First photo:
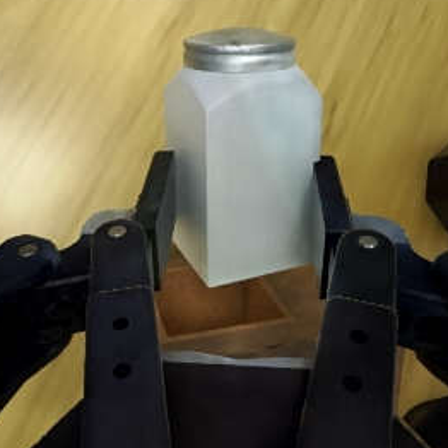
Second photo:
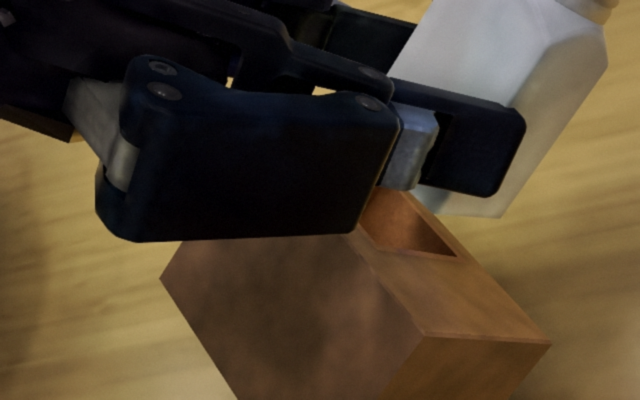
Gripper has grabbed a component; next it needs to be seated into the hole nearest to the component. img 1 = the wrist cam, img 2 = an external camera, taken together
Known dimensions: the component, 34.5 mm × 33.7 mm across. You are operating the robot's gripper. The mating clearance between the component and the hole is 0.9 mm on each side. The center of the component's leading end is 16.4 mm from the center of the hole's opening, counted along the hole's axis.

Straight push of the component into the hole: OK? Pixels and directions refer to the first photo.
Not yet. Turn the component 6 degrees clockwise, as seen from its rear end. Shift the component 8.4 mm to the left. Then guide it straight in.
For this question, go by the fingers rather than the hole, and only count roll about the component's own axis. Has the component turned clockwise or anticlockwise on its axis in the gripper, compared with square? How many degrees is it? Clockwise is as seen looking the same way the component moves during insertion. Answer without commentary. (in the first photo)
27 degrees anticlockwise
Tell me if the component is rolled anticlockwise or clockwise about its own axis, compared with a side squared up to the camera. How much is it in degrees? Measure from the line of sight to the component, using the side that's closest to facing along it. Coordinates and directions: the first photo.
26 degrees anticlockwise
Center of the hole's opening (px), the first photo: (210, 294)
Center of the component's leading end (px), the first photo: (238, 249)
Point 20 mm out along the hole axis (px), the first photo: (211, 237)
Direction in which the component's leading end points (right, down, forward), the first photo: [0.02, 0.96, 0.29]
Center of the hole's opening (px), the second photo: (382, 209)
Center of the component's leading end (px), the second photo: (425, 178)
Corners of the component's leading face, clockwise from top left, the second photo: (347, 135), (418, 146), (500, 220), (433, 215)
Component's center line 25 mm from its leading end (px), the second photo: (476, 101)
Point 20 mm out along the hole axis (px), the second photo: (422, 152)
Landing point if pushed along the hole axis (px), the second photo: (391, 225)
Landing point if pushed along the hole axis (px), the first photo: (236, 296)
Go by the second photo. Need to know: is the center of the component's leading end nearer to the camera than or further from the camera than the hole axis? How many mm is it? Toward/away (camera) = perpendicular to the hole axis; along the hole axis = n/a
7.0 mm nearer
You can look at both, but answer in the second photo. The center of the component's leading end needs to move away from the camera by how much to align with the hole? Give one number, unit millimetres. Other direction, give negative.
+7.0
